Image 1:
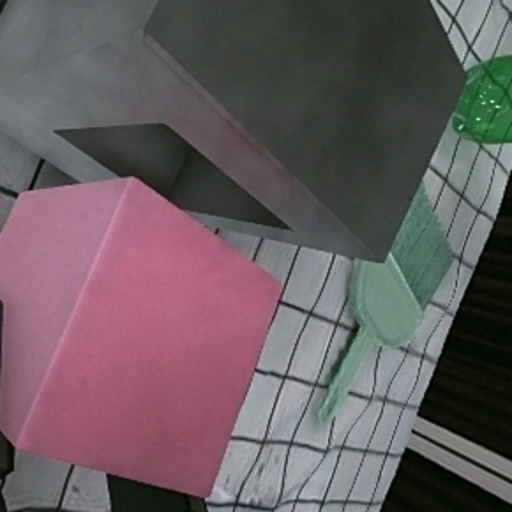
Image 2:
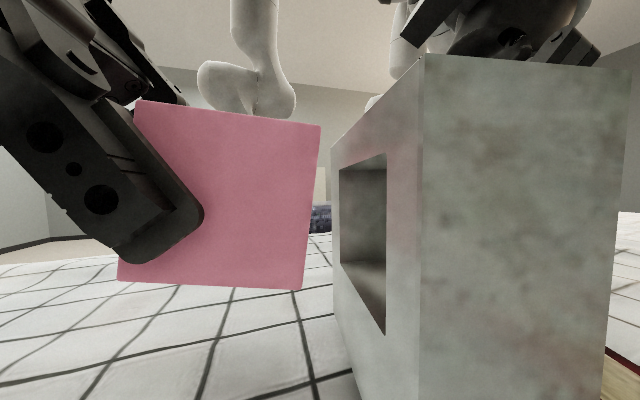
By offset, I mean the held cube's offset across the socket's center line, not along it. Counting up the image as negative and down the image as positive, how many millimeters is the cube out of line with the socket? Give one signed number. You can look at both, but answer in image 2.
-10.7 mm
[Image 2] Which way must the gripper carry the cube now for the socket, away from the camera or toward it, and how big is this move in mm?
Toward the camera, 4.6 mm.
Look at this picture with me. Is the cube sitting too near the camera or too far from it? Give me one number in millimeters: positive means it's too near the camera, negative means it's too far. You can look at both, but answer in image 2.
-4.6 mm
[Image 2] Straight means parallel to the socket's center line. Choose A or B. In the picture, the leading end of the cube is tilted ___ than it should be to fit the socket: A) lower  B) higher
A
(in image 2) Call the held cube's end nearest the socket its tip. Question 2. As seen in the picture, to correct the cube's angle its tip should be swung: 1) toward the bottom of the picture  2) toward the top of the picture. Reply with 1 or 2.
2
